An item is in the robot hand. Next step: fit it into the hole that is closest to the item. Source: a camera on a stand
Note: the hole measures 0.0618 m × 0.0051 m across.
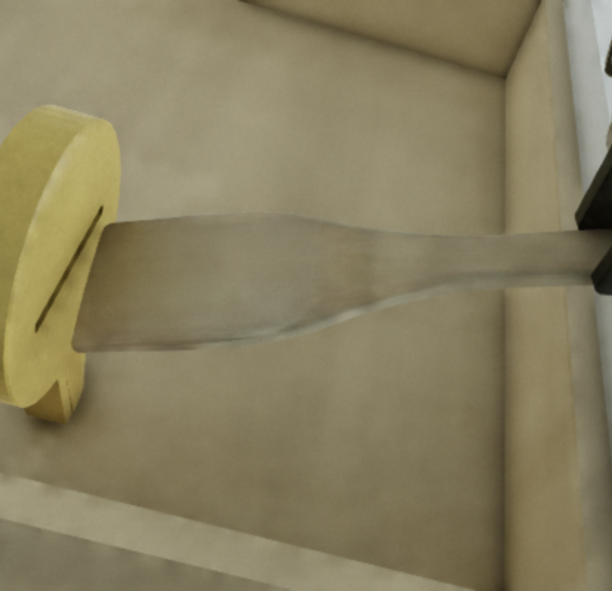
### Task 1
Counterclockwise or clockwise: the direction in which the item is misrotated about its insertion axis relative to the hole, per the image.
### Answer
counterclockwise

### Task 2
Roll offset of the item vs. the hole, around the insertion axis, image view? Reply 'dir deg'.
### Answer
ccw 1.8

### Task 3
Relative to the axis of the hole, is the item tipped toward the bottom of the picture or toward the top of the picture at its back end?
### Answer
Up

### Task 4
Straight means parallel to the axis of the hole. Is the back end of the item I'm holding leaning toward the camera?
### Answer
Yes.

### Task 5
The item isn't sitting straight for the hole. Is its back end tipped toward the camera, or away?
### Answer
Toward

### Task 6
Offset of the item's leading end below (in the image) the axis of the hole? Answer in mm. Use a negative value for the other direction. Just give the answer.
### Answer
5

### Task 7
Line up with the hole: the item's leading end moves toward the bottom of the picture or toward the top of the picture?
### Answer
Up
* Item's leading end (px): (86, 284)
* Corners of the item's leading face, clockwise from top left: (100, 227), (102, 232), (70, 349), (67, 343)
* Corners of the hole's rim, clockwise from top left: (103, 202), (102, 212), (35, 335), (34, 325)
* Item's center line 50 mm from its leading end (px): (227, 276)
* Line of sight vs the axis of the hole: 75.1°
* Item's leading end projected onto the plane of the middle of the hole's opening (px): (67, 279)
